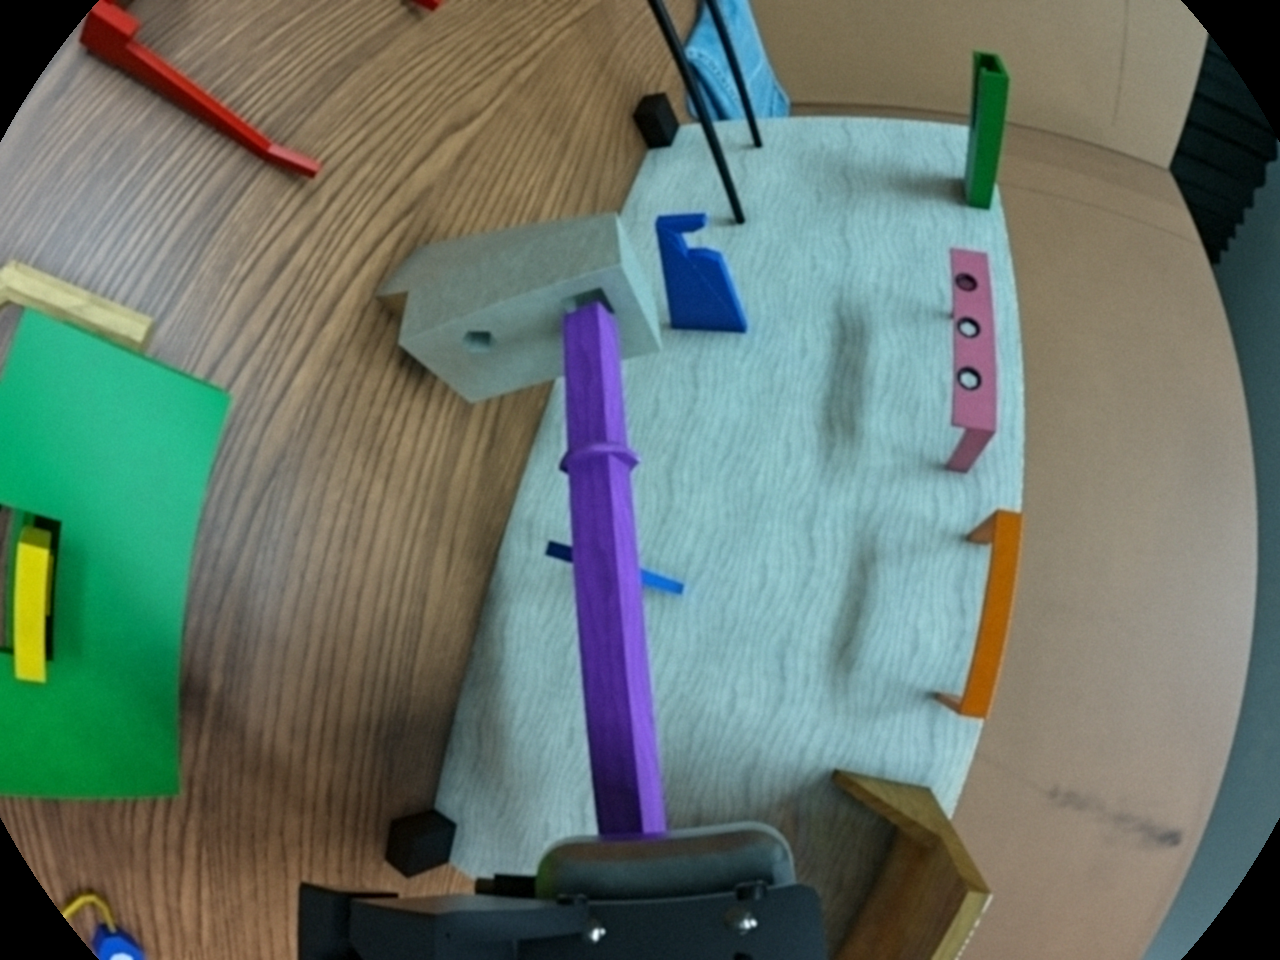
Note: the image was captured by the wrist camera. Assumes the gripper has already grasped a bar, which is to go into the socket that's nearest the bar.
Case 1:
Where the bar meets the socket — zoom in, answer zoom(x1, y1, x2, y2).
zoom(500, 190, 750, 440)
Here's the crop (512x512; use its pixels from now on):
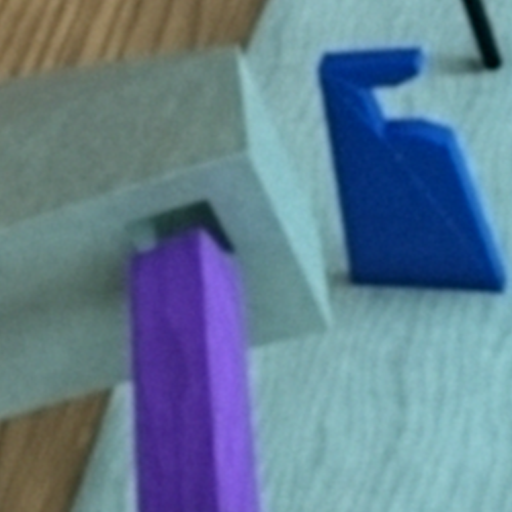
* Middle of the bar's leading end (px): (184, 263)
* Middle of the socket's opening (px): (180, 238)
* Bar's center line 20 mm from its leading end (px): (189, 359)
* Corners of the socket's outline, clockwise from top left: (121, 224), (207, 198), (237, 252), (156, 275)
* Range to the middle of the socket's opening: 17.7 cm
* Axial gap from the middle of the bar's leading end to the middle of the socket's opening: 2.6 mm
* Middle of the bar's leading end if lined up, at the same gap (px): (181, 249)
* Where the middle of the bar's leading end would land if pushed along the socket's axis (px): (183, 251)

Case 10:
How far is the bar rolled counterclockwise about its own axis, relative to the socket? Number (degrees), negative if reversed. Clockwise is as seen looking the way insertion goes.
8

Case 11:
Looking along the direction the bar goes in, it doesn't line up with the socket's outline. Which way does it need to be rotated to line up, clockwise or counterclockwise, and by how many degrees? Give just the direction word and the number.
clockwise 8

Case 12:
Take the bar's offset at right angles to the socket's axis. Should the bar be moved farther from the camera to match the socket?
No

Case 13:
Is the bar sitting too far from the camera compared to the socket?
Yes

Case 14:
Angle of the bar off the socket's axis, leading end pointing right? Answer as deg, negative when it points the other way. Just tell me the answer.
0

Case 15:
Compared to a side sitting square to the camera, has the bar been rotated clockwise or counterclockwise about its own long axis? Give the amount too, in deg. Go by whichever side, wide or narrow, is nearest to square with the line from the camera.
27° counterclockwise

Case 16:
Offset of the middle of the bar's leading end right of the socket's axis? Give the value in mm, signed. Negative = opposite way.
0.4
